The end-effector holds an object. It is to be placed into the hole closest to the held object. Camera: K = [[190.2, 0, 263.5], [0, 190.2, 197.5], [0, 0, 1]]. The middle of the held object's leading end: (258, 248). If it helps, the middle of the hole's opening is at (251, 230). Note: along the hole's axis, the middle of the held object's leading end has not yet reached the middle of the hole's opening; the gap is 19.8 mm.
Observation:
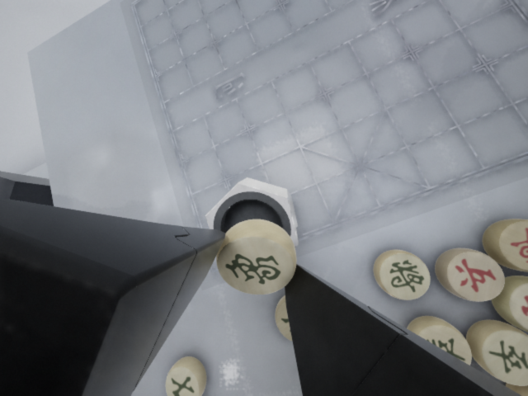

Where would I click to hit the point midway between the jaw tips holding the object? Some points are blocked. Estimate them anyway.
(258, 256)

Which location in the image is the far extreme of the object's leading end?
(248, 272)

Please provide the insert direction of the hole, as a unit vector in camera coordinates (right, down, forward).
[0.10, -0.21, 0.97]

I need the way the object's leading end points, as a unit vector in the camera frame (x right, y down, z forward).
[0.07, -0.42, 0.90]

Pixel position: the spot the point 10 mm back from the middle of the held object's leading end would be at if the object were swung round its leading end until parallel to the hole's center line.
(255, 258)

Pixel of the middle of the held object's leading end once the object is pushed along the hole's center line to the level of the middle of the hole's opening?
(262, 232)

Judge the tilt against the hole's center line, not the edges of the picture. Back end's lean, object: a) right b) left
a

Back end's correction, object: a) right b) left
b

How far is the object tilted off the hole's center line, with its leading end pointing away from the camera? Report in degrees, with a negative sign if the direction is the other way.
-11

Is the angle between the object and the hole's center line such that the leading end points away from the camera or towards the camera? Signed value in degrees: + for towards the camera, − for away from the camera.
11
